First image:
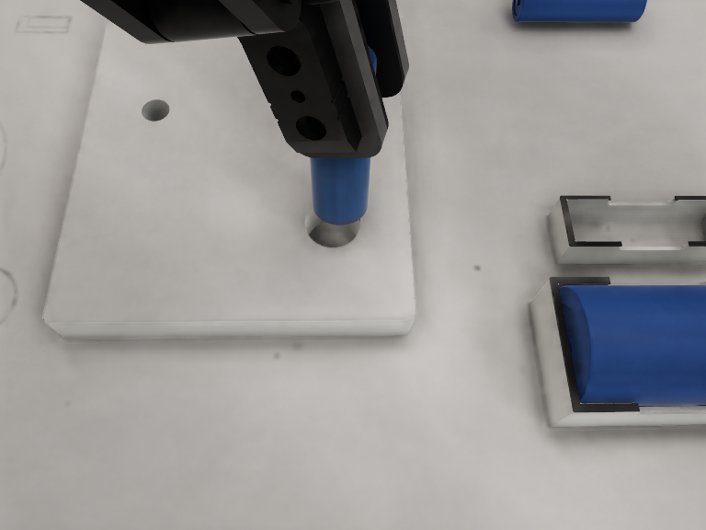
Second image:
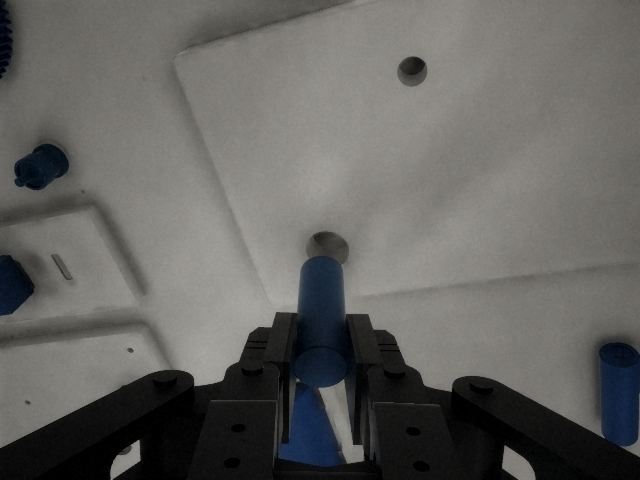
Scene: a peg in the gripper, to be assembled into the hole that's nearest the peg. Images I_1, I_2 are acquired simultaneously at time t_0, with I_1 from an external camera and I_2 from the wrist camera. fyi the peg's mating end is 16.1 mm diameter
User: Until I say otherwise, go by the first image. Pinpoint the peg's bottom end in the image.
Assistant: (340, 204)
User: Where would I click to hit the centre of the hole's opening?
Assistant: (332, 222)
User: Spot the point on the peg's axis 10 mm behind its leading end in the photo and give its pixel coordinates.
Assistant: (339, 180)
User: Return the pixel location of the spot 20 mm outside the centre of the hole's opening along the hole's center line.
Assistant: (333, 187)
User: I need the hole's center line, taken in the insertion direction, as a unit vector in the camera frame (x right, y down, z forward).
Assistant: [-0.04, 0.43, 0.90]
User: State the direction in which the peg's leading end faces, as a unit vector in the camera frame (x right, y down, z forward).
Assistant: [-0.01, 0.57, 0.82]
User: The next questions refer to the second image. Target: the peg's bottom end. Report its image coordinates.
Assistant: (321, 273)
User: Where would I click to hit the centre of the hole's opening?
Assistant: (327, 250)
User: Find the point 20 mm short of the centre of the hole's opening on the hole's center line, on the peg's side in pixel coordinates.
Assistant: (319, 280)
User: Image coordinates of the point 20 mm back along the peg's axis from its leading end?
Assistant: (321, 305)
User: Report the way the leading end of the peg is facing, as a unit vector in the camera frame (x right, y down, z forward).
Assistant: [0.01, -0.47, 0.88]
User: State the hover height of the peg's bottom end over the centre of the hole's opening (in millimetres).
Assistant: 12.4
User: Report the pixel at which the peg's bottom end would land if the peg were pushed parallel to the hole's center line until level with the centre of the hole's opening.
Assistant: (326, 255)
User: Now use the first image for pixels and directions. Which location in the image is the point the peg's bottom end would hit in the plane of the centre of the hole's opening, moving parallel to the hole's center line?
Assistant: (339, 225)
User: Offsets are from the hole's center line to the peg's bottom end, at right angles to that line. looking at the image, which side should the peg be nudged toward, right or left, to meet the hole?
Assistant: left
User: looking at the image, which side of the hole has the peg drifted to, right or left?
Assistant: right
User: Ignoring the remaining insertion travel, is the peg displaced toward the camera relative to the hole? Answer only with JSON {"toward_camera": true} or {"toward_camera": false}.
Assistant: {"toward_camera": true}
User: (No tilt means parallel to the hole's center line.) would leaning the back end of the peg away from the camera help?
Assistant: no
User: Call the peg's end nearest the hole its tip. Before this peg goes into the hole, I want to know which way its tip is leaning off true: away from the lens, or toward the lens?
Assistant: Toward the lens
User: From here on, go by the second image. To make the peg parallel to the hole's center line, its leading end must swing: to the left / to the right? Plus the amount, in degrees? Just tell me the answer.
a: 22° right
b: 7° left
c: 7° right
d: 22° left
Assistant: c
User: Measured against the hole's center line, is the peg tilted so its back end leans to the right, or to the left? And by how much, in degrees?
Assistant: 7° right
